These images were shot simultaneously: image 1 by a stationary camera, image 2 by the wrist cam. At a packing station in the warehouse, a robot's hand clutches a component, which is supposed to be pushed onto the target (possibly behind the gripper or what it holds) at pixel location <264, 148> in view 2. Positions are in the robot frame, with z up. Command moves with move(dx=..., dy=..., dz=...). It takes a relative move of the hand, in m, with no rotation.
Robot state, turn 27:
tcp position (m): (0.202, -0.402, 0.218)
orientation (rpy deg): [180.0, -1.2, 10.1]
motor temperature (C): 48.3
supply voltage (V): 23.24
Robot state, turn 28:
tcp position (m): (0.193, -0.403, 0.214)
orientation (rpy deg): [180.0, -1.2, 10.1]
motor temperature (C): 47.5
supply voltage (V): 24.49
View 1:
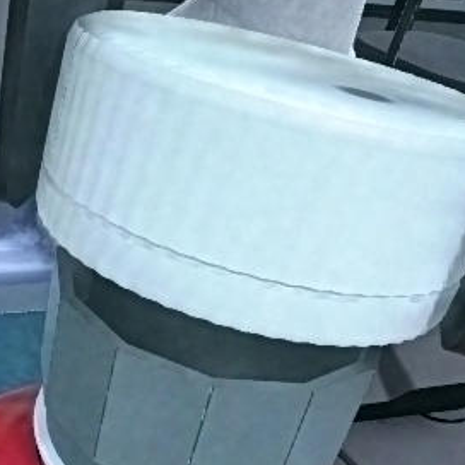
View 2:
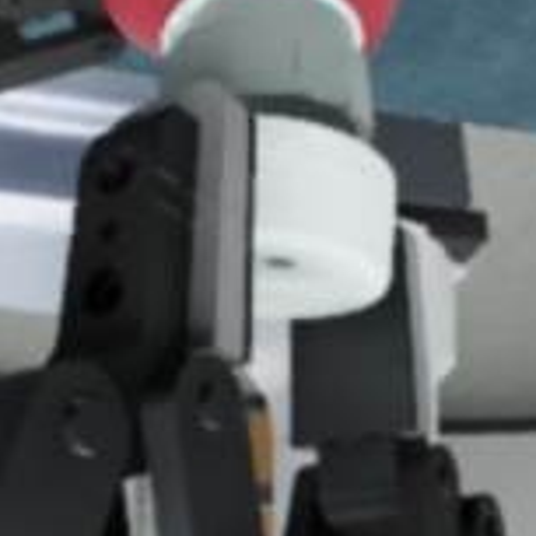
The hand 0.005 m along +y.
move(dx=0.000, dy=0.005, dz=0.000)
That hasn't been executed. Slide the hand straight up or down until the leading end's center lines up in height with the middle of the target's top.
move(dx=0.000, dy=0.000, dz=-0.005)
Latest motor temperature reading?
47.5 C
